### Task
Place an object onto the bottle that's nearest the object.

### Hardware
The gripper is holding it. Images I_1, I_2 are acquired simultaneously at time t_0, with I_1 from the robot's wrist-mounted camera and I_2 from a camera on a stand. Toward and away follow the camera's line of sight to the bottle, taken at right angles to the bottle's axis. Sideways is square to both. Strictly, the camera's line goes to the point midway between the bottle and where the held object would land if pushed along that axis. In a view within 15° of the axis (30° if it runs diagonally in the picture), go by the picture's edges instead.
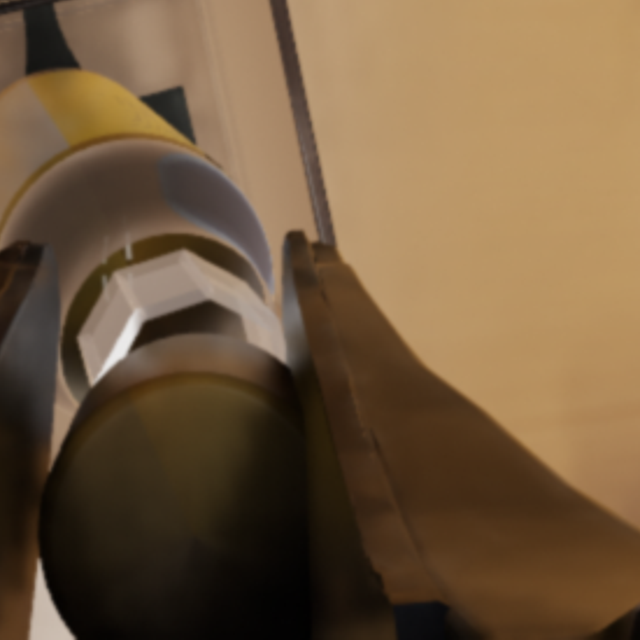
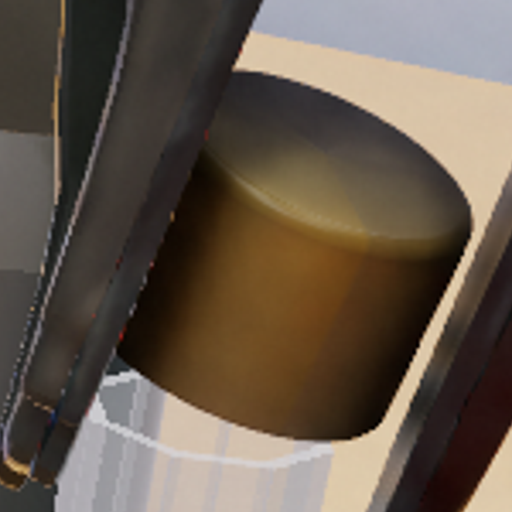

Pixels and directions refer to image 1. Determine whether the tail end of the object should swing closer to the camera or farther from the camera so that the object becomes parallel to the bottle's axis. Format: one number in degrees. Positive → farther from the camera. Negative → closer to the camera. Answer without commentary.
11
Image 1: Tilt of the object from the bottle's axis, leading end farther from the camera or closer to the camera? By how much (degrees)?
Farther, 11 degrees
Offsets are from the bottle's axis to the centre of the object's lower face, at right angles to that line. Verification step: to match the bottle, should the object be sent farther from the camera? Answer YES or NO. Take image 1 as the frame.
NO
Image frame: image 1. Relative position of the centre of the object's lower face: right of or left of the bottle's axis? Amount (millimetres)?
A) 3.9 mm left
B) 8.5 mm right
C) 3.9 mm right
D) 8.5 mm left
A
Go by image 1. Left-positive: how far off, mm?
3.9 mm
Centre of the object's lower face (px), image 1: [199, 471]
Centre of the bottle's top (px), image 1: [198, 388]
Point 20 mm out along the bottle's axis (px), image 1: [243, 463]
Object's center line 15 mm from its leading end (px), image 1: [195, 520]
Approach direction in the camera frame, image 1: [-0.24, -0.03, 0.97]
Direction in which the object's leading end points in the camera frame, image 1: [-0.02, 0.07, 1.00]
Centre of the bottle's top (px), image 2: [205, 418]
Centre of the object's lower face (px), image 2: [232, 349]
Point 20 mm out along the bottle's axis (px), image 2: [253, 183]
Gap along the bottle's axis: 3.8 mm
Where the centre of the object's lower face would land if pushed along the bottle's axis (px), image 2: [223, 393]
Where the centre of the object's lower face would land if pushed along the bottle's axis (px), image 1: [191, 456]
